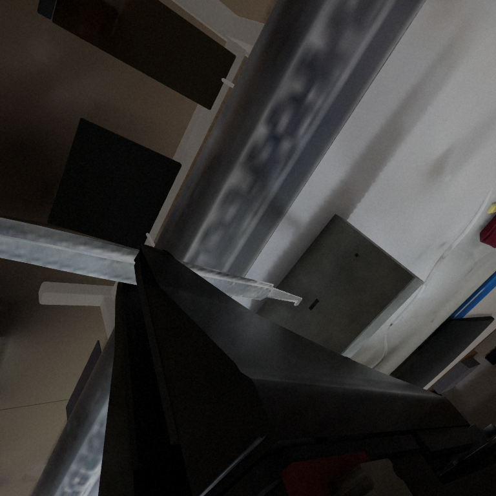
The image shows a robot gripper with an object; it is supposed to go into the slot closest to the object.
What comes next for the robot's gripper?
Swing the object's back end 3° further from the camera, pivoting on its leading end. Move the object 3 mm nearer to the camera. Then guide it straight in.
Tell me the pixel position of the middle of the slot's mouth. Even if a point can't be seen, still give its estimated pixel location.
(313, 304)
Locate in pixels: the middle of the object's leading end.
(300, 301)
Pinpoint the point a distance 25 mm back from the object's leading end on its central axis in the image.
(276, 297)
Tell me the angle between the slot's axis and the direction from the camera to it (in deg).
32
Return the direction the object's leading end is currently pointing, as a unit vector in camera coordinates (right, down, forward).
[0.63, 0.22, 0.74]
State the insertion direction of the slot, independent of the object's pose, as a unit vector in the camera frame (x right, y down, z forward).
[0.68, 0.23, 0.70]
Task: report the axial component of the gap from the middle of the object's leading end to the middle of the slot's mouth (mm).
11
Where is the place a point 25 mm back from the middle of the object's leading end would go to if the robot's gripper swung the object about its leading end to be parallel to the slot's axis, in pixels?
(274, 297)
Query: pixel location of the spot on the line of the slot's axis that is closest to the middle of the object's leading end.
(304, 302)
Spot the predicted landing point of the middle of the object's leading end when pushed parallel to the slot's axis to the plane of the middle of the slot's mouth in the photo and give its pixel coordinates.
(309, 303)
